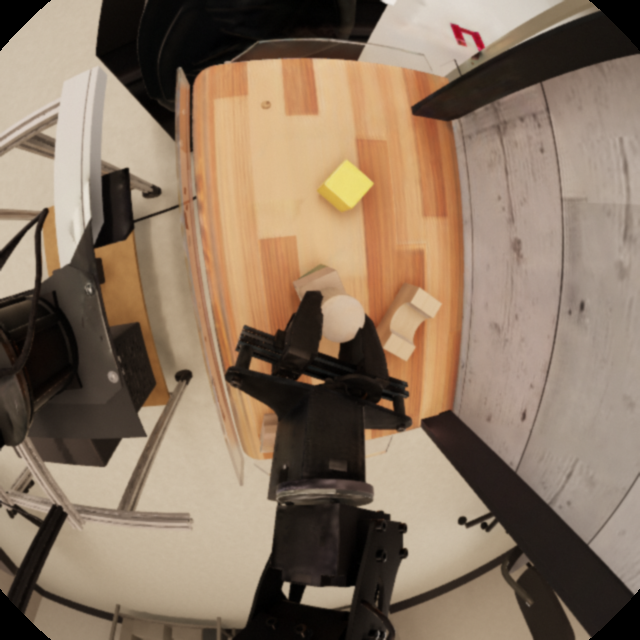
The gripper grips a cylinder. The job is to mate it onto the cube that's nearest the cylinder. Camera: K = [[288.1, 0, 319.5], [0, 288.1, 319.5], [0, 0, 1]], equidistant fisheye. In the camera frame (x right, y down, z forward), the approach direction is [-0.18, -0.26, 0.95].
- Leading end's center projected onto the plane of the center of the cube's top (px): [329, 307]
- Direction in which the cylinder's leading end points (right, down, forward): [-0.19, -0.26, 0.95]
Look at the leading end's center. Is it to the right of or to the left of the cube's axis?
Right
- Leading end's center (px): [329, 307]
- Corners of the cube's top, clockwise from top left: [296, 288], [337, 269], [353, 310], [314, 328]
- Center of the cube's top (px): [325, 299]
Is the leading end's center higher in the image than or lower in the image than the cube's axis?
Lower
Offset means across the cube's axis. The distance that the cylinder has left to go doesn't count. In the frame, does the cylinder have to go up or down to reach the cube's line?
It has to go up in the frame.
